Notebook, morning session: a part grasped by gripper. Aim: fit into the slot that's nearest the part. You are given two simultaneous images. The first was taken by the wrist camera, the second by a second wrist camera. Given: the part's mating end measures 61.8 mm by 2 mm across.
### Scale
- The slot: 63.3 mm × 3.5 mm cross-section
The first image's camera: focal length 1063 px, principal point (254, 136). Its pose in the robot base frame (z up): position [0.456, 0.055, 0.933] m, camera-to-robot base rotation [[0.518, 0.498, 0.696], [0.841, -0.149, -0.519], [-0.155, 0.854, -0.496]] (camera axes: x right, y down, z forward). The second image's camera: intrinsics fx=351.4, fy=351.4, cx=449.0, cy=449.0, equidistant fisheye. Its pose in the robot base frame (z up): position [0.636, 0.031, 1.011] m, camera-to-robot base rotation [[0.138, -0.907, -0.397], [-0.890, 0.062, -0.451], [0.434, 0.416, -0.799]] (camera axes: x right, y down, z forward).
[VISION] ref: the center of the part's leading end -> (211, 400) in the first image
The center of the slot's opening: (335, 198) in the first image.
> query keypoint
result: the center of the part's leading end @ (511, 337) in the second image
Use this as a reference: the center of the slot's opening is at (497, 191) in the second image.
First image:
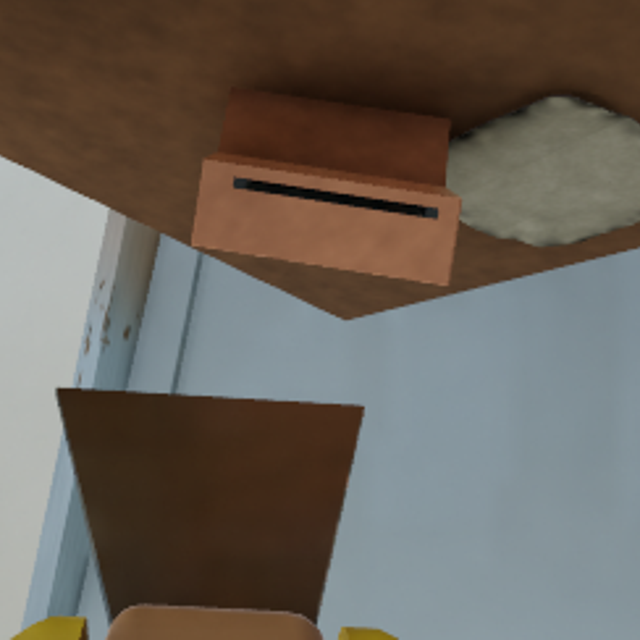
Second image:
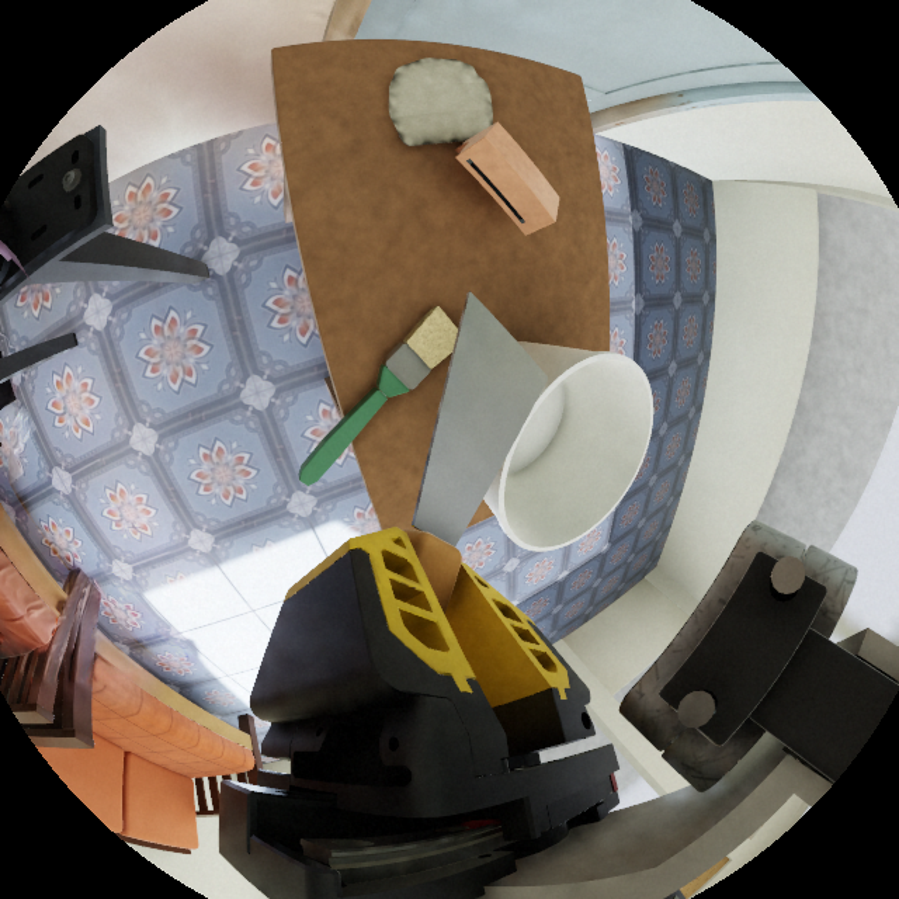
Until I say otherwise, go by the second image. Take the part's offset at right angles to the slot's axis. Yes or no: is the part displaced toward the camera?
Yes
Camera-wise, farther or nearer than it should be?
Nearer
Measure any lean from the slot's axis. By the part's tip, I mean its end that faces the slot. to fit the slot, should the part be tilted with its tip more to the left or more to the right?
left
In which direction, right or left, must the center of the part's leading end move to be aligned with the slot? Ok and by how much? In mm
37 mm left
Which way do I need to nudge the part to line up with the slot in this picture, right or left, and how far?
Left, 37 mm
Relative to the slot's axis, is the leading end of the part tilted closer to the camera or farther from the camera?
farther
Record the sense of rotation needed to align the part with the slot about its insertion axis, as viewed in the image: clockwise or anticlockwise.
clockwise
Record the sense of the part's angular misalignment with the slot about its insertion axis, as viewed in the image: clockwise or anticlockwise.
anticlockwise
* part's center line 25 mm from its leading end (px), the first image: (210, 440)
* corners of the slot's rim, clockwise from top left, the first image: (246, 179), (426, 207), (425, 217), (244, 189)
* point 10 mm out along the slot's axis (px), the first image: (335, 200)
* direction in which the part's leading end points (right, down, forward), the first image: [-0.04, -0.04, 1.00]
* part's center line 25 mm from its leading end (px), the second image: (497, 375)
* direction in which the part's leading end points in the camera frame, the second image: [0.35, -0.85, 0.40]
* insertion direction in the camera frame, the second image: [0.28, -0.89, 0.35]
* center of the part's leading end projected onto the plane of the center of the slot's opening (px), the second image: (545, 196)
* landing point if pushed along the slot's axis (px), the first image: (257, 275)
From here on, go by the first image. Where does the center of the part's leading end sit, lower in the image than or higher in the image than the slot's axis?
lower
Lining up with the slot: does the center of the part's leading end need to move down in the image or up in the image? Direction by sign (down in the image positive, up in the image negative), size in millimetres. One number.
-27
